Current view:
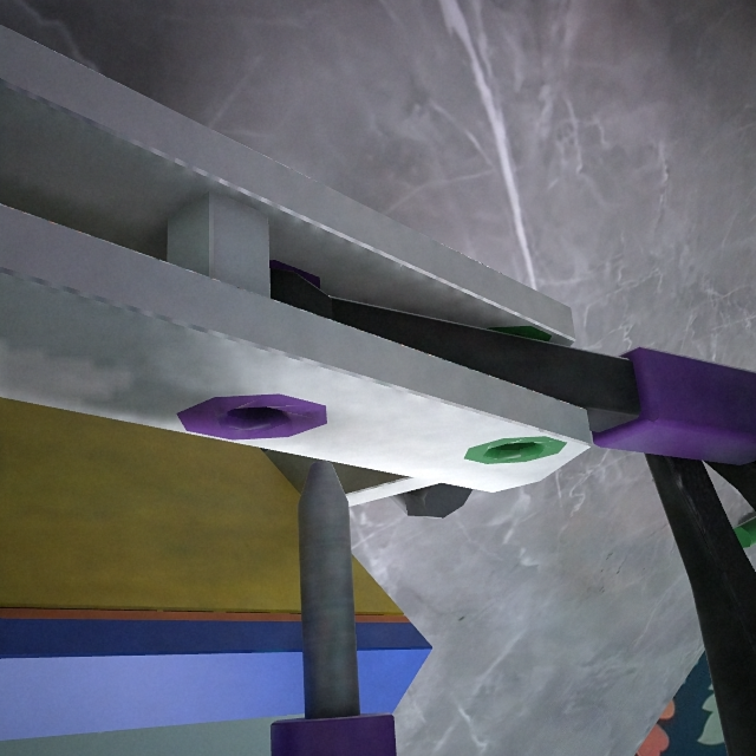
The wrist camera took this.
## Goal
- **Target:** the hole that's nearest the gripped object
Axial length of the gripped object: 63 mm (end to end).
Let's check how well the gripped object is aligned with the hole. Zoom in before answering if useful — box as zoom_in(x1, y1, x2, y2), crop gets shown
zoom_in(50, 336, 470, 756)
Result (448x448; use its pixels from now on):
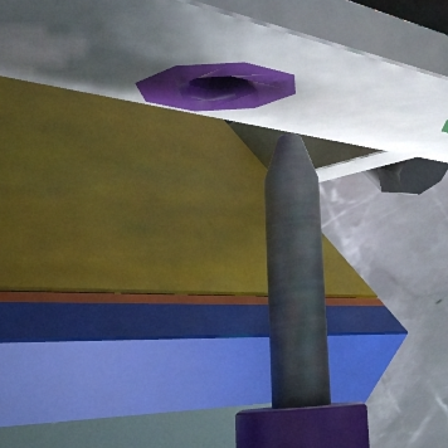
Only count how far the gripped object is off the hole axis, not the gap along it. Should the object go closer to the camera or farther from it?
Closer
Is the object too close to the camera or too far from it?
Too far
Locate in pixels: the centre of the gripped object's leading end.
(289, 135)
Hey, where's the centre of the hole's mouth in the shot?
(218, 88)
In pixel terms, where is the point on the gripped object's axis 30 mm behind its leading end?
(302, 425)
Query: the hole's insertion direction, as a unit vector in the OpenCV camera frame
[-0.07, -0.94, 0.34]
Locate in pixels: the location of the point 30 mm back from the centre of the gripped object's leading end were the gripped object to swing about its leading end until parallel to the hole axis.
(302, 425)
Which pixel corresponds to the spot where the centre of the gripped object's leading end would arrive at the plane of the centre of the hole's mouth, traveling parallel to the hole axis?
(287, 90)
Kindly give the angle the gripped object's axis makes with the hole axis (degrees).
1°
